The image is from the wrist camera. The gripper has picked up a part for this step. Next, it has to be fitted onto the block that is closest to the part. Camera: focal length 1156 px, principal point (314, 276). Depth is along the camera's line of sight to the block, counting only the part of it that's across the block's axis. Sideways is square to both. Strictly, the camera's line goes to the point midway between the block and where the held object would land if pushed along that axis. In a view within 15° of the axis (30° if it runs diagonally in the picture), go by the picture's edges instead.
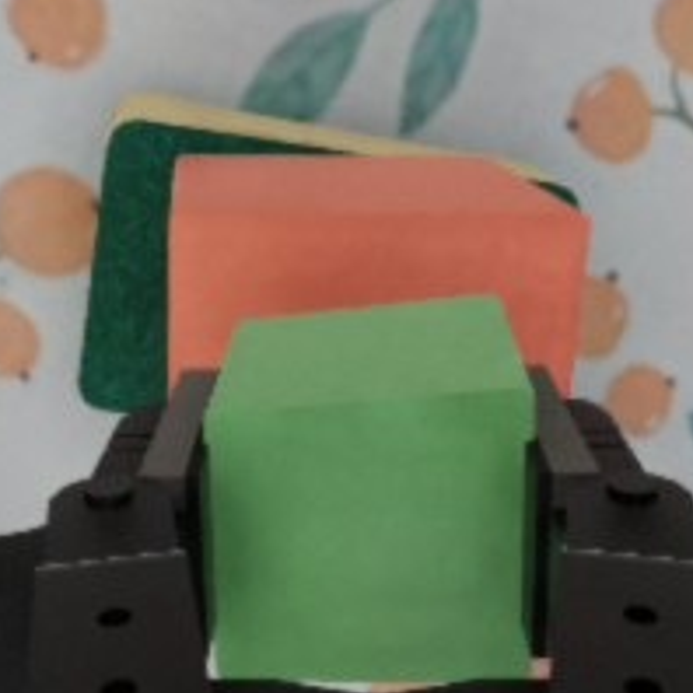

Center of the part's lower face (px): (368, 419)
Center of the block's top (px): (374, 418)
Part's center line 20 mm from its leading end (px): (371, 474)
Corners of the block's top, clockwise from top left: (166, 206), (593, 213), (556, 605), (164, 613)
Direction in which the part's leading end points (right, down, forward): [0.02, -0.23, 0.97]
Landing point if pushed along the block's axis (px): (346, 364)

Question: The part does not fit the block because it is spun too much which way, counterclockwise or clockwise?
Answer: counterclockwise

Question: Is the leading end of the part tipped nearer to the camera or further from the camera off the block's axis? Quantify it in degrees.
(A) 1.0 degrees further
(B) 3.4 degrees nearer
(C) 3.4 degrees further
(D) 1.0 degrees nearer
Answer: C

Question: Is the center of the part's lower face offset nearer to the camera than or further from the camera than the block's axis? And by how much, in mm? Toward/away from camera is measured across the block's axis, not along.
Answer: 11 mm nearer

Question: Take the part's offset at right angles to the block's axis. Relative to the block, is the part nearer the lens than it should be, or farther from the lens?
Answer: Nearer

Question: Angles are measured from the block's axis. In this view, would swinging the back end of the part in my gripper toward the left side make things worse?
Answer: Yes

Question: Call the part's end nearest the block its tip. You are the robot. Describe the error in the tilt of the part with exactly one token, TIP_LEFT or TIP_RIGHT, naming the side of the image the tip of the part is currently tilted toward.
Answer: TIP_RIGHT
